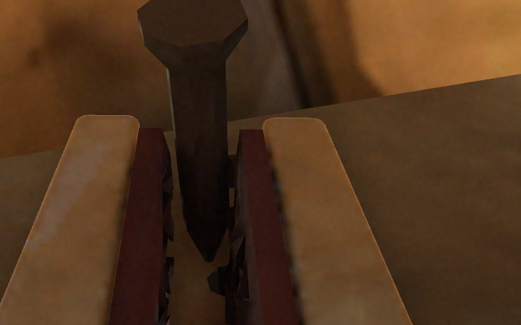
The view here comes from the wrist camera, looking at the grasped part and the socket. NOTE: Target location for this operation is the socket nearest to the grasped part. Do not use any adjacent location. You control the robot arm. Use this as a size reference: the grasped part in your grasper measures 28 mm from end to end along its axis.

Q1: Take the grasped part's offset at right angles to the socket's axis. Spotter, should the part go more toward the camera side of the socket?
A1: No
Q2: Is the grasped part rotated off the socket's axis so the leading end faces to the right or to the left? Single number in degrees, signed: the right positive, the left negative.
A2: -1
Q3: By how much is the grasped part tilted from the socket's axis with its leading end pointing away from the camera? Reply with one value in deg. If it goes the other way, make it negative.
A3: 10
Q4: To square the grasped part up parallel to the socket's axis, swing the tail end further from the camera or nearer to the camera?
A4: Further
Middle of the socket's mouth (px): [232, 280]
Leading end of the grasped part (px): [209, 258]
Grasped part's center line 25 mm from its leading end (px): [193, 44]
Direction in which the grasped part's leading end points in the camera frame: [0.04, 0.73, 0.68]
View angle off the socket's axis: 49°
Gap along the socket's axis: 4 mm
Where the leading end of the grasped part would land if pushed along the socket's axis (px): [211, 286]
